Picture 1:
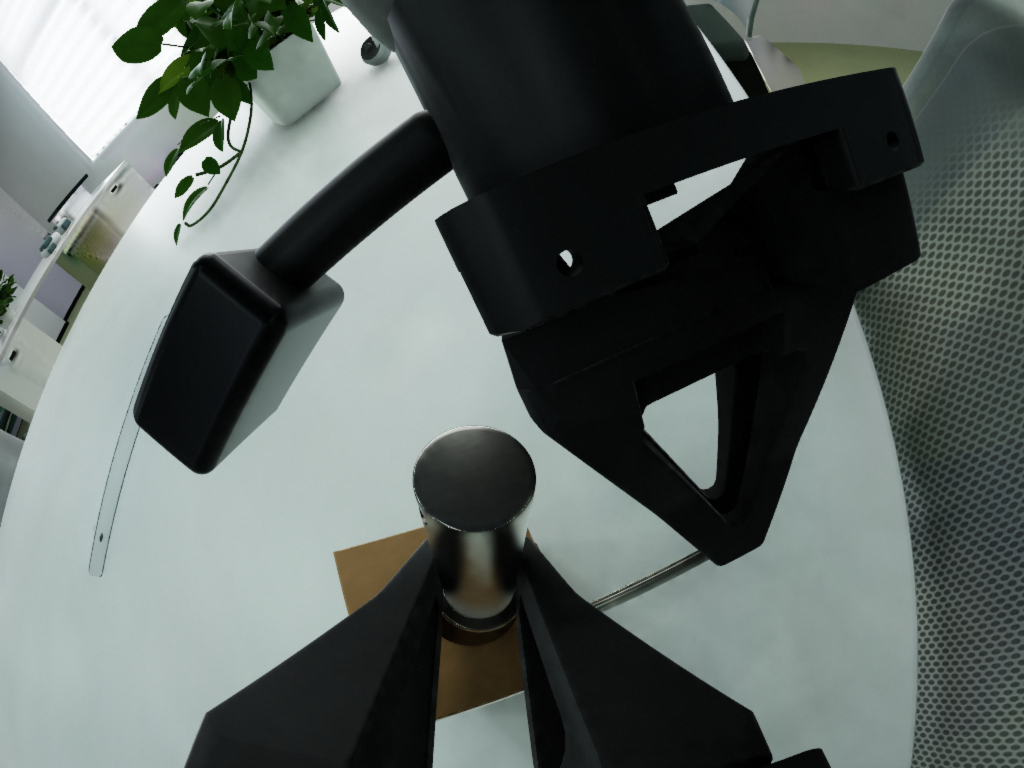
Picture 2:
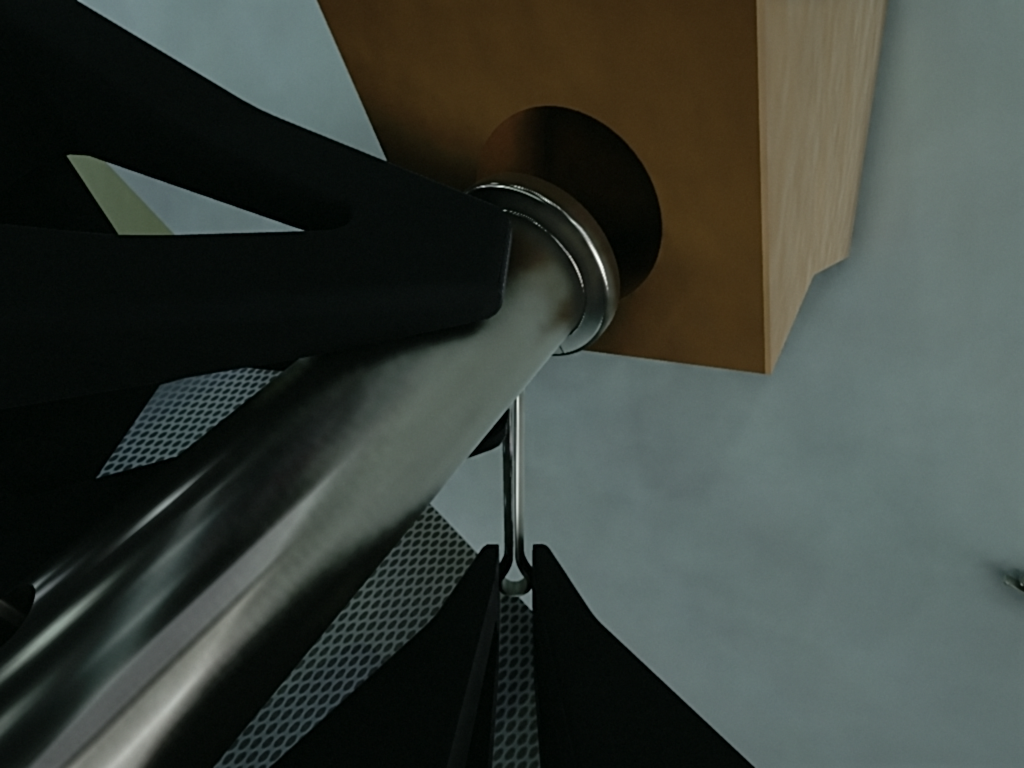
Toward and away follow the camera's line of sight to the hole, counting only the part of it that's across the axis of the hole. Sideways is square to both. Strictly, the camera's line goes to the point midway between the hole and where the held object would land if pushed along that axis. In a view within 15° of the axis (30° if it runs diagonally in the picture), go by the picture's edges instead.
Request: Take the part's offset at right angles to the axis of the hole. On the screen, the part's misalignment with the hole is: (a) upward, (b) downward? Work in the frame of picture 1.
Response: (a) upward
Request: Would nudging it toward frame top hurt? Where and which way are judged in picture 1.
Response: Yes
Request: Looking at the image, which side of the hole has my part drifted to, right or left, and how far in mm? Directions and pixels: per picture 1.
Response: Right, 2.4 mm
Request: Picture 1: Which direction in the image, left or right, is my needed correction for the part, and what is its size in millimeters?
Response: Left, 2.4 mm
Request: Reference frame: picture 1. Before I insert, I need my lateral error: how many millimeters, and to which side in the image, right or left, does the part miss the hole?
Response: 2.4 mm, right
